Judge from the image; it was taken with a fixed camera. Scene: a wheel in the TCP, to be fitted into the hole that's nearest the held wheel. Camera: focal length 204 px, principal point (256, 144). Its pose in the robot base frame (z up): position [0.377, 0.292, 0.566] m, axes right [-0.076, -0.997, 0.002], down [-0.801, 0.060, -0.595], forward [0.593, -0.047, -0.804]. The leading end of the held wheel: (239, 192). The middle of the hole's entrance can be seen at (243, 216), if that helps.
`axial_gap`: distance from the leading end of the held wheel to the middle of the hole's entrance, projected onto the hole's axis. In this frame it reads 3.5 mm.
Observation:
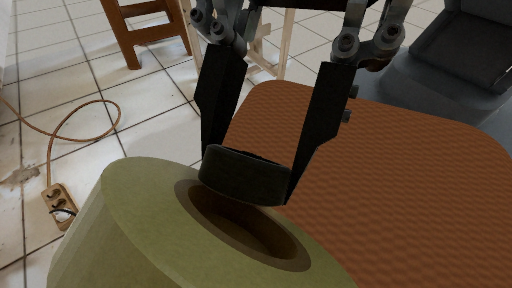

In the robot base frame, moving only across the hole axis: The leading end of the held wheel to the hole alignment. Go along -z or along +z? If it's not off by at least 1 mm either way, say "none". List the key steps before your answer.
Move right ≈ 6.2 mm, along [-0.50, -0.84, -0.22]
Move to the far side ≈ -17.1 mm, along [0.52, -0.09, -0.85]
z: 6.2 × -0.22 + -17.1 × -0.85 = 13.2 mm
Final answer: +z
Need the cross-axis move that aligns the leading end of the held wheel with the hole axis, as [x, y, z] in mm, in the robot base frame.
[-12.0, -3.7, 13.2]
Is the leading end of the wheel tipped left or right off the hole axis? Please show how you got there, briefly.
Leading end at (239, 192)
10 mm back along its center line: (246, 172)
If it were straight, that would be at (250, 173)
The difference has a component of 4.3 px left
At about 2.16 px/mm, that's 4.3 / 2.16 = 2.0 mm
Its back end leans asin(2.0 / 10) = 12° that way, so its leading end points right
Final answer: right
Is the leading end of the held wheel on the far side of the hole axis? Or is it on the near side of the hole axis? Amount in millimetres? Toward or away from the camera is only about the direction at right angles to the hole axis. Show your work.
Leading end at (239, 192), hole at (243, 216)
Gap along the axis ≈ 3.5 mm
Pushed straight in, it lands at (235, 199)
Its miss has a component of 10.5 px to the far side
Scale that way ≈ 0.61 px/mm
Offset = 10.5 / 0.61 = 17.2 mm
Final answer: 17.2 mm to the far side
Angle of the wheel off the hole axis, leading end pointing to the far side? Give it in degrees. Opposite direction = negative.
3
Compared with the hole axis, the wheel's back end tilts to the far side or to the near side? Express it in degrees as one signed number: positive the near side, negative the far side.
3
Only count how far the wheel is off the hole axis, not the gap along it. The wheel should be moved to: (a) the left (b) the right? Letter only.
b
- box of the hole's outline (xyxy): [187, 185, 298, 259]
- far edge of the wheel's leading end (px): (244, 185)
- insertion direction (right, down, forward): [-0.49, 0.87, -0.05]
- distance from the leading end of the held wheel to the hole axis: 18.2 mm
